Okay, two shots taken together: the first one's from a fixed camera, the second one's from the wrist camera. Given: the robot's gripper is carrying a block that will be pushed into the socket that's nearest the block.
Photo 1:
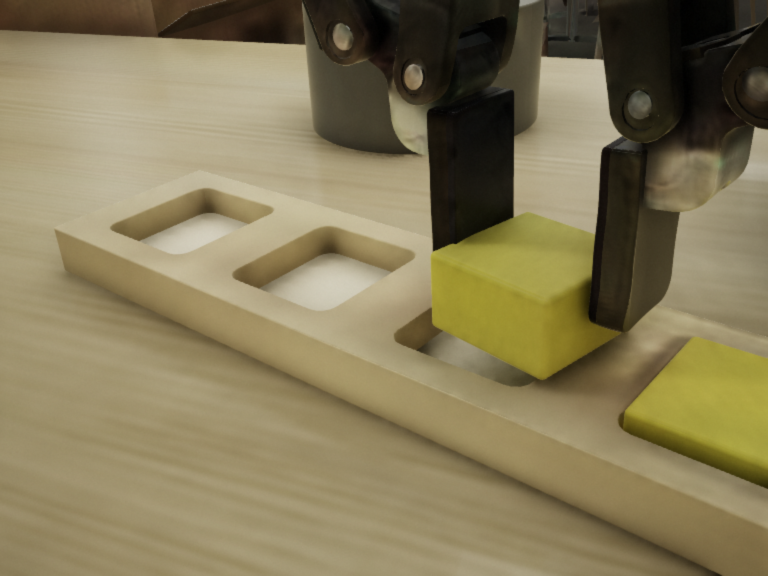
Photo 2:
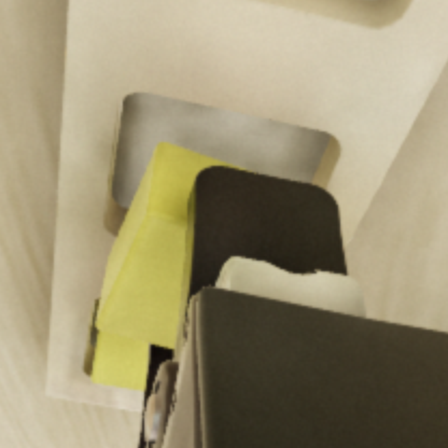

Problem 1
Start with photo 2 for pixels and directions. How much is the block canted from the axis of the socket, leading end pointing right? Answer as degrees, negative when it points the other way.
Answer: -1
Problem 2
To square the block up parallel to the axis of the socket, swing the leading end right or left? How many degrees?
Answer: Right, 1°
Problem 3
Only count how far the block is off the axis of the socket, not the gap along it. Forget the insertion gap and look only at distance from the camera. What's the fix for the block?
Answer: Move it toward the camera.
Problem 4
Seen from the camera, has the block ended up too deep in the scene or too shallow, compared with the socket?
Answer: Too deep
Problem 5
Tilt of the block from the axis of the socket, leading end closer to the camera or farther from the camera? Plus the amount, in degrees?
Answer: 0°
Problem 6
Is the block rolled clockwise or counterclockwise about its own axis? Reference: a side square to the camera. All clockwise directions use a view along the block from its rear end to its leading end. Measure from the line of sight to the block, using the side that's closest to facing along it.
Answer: Clockwise
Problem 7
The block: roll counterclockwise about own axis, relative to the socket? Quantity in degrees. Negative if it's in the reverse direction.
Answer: -10
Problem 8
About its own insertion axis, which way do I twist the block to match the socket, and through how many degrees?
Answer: Counterclockwise, through 10 degrees.
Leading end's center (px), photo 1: (533, 326)
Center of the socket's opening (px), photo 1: (499, 324)
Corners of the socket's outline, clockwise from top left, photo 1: (385, 338), (481, 271), (610, 311), (522, 391)
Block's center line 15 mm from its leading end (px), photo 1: (535, 261)
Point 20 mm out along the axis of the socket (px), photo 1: (500, 240)
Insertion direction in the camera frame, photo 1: [0.06, 0.88, 0.48]
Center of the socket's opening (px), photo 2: (214, 190)
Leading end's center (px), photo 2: (212, 227)
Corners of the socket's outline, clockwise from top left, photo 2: (120, 87), (349, 136), (287, 271), (100, 236)
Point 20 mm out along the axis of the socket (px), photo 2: (206, 278)
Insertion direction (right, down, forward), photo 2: [0.07, -0.74, 0.67]
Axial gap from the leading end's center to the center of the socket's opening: 1 mm
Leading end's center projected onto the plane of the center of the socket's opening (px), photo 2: (212, 221)
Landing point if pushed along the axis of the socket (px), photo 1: (532, 331)
